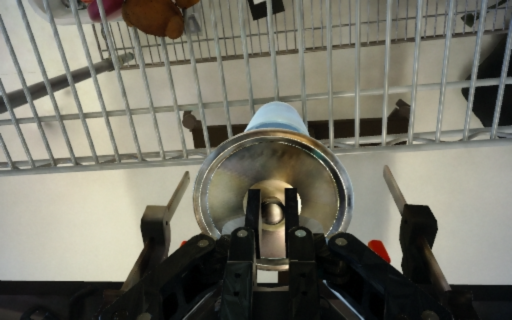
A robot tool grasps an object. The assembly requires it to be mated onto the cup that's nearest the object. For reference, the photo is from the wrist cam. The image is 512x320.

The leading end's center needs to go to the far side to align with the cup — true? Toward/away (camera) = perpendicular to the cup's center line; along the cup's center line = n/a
no

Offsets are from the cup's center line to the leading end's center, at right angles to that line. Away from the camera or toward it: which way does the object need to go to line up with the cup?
toward

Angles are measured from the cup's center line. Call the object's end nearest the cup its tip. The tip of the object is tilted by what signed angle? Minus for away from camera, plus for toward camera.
-4°

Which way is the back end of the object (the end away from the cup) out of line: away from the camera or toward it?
Toward it

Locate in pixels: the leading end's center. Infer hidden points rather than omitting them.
(272, 202)

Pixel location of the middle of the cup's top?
(274, 158)

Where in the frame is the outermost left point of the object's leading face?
(204, 197)

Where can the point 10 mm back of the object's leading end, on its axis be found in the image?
(271, 210)

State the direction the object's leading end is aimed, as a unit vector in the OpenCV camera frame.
[0.06, -0.35, 0.93]

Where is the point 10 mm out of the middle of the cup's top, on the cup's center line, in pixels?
(274, 166)

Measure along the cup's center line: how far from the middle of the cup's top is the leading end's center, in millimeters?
7 mm

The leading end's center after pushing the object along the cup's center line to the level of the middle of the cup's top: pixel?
(272, 196)
